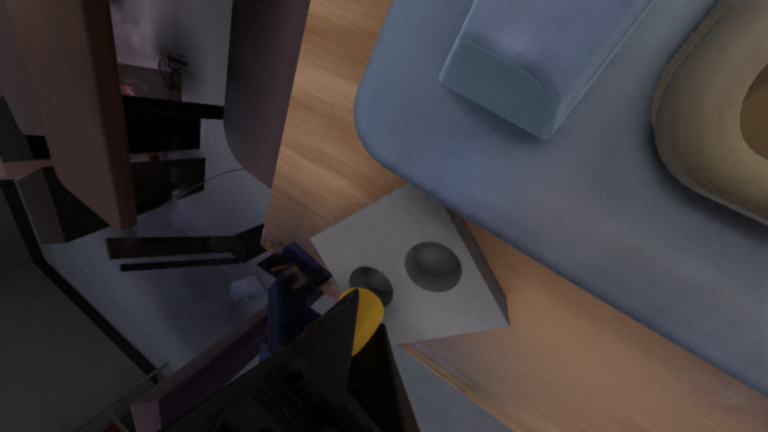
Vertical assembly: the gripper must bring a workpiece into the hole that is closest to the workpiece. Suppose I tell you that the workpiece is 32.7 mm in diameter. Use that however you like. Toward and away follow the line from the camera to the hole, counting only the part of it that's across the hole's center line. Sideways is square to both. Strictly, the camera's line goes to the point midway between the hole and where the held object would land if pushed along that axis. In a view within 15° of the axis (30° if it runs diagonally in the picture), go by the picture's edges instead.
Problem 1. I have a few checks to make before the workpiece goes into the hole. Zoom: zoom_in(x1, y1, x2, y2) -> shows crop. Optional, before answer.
zoom_in(300, 230, 430, 360)
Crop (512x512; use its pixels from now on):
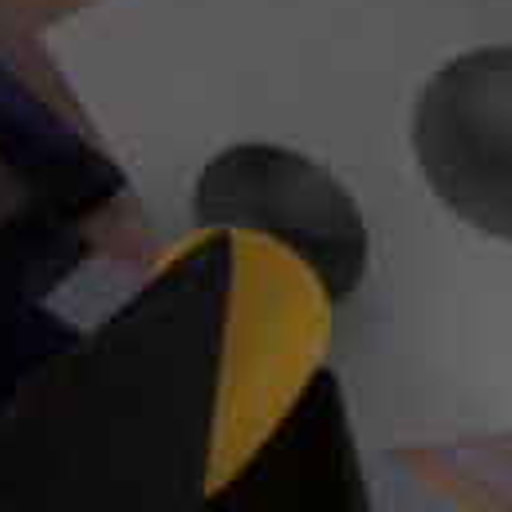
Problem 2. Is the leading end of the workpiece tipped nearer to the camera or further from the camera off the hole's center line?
Further
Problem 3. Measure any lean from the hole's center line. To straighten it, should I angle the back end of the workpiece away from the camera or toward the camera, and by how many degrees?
Away from the camera, 6 degrees
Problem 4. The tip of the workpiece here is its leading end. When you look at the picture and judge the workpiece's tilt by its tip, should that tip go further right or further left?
The tip should go further right.
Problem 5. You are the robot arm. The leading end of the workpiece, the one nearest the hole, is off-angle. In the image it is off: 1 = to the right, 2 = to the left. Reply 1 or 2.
2
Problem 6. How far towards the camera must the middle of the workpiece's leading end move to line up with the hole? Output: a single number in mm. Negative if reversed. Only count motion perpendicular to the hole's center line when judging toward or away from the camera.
12
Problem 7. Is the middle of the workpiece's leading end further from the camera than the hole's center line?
Yes
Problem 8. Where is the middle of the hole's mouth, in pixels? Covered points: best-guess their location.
[277, 228]
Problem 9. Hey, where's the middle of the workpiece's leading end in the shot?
[241, 302]
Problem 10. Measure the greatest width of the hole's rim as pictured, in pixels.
193 px
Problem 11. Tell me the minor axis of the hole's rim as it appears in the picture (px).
142 px
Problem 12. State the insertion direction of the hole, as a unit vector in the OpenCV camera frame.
[0.38, -0.31, 0.87]
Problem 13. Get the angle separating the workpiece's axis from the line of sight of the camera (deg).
44 deg
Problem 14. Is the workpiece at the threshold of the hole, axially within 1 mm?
No
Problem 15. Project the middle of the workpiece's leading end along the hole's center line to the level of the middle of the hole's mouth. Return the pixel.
[260, 276]
